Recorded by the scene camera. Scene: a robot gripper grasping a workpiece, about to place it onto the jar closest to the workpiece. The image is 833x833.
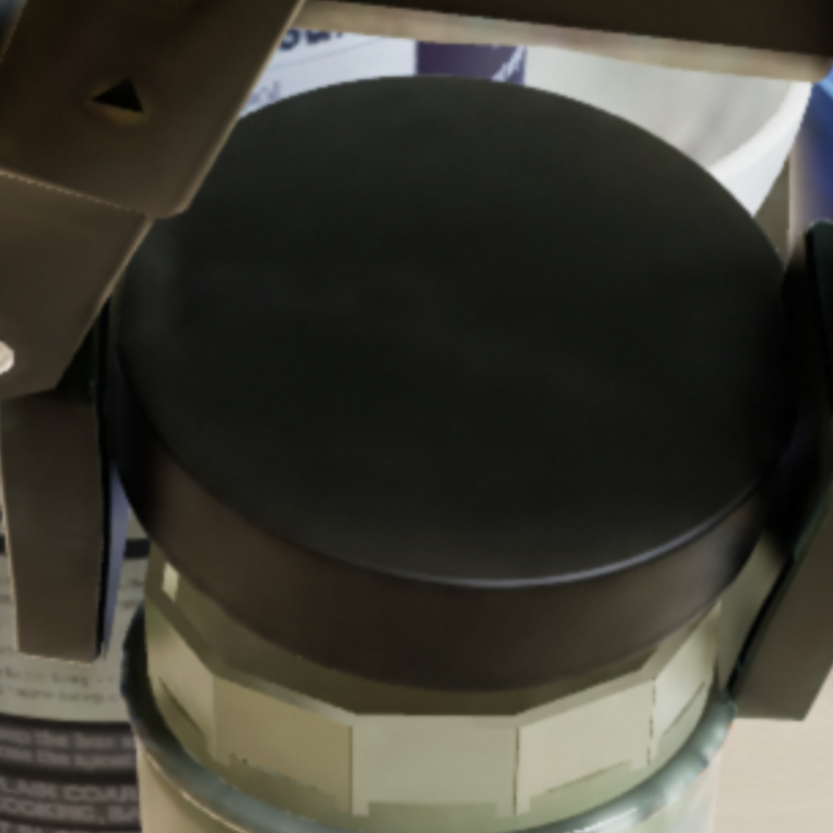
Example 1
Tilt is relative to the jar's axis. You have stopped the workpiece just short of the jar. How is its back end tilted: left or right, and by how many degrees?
Right, 5°
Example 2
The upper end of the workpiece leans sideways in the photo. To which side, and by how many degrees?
Right, 5°
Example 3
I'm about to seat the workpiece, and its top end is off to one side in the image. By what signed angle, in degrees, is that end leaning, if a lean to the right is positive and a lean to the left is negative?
5°
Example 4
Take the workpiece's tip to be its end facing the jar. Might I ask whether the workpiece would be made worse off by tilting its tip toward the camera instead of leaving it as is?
No
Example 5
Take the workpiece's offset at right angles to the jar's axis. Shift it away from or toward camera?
Toward
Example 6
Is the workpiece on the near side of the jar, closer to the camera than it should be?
No
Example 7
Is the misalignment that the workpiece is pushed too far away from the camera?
Yes
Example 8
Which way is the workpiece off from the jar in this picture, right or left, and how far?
Right, 1.0 mm
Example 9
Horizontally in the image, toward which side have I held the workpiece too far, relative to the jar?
The right.
